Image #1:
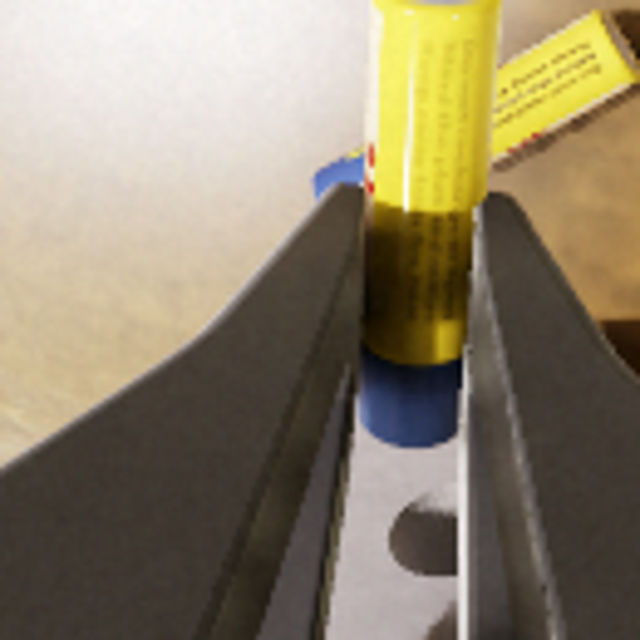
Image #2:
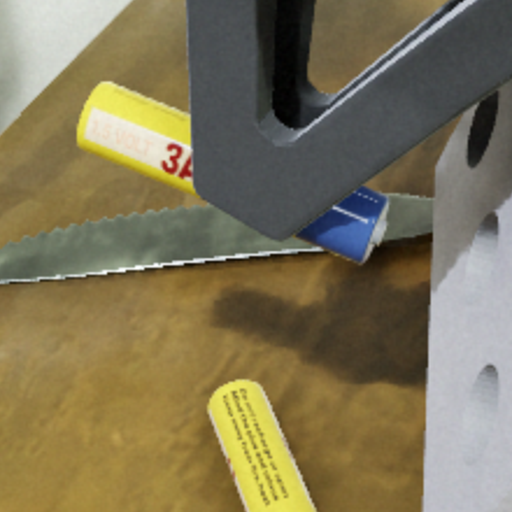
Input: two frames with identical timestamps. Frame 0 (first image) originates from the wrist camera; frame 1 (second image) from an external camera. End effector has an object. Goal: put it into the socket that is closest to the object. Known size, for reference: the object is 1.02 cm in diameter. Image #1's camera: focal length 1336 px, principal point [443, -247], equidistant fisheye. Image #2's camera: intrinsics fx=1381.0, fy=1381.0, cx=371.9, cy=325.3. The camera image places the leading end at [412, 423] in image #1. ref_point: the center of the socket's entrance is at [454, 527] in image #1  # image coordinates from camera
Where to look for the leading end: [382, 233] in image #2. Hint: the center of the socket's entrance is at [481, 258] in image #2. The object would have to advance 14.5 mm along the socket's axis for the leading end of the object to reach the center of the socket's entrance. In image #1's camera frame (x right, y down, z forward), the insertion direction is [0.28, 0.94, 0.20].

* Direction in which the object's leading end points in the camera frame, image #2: [0.92, 0.38, -0.08]
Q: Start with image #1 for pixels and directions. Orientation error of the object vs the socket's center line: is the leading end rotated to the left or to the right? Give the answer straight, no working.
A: Left
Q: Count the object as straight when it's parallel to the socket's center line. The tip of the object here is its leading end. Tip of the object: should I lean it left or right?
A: Right.
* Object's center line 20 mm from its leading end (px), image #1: [422, 246]
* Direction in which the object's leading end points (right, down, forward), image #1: [-0.05, 0.98, 0.21]
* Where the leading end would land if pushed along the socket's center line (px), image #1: [455, 526]
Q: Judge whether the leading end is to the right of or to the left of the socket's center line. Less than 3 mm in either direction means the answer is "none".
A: none
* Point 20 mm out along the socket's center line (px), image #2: [344, 224]
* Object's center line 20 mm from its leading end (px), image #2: [249, 179]
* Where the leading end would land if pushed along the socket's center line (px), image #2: [480, 258]
